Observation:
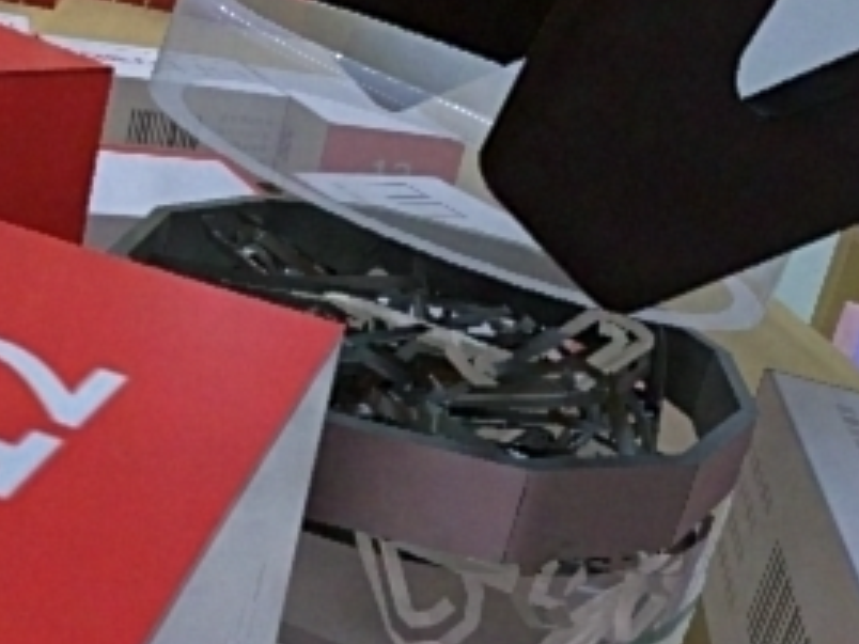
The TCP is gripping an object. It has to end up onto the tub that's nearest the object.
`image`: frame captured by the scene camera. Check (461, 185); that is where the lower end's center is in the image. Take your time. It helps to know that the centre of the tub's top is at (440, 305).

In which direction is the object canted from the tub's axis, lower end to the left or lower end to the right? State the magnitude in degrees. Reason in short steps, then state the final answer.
Lower end at (461, 185)
10 mm back along its center line: (504, 76)
If it were straight, that would be at (492, 72)
The difference has a component of 12.8 px to the right
At about 11.94 px/mm, that's 12.8 / 11.94 = 1.1 mm
Its upper end leans asin(1.1 / 10) = 6° that way, so its lower end points to the left
Final answer: 6° left
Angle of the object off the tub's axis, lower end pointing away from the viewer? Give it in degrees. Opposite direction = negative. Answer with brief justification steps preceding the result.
If it were straight, the object would be seen about 77° from end-on
It's seen about 80° from end-on
Its upper end leans 80 - 77 = 3° away from the viewer, so its lower end points toward the viewer
Final answer: -3
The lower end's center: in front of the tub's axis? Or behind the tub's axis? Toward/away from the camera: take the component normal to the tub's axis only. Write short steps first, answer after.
Lower end at (461, 185), tub at (440, 305)
Gap along the axis ≈ 5.7 mm
Pushed straight on, it lands at (445, 248)
Its miss has a component of 56.5 px away from the viewer
Scale that way ≈ 3.7 px/mm
Offset = 56.5 / 3.7 = 15.3 mm
Final answer: behind
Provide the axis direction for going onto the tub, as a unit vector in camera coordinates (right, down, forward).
[-0.27, 0.93, 0.25]
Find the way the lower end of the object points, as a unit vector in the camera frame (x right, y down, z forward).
[-0.37, 0.91, 0.18]
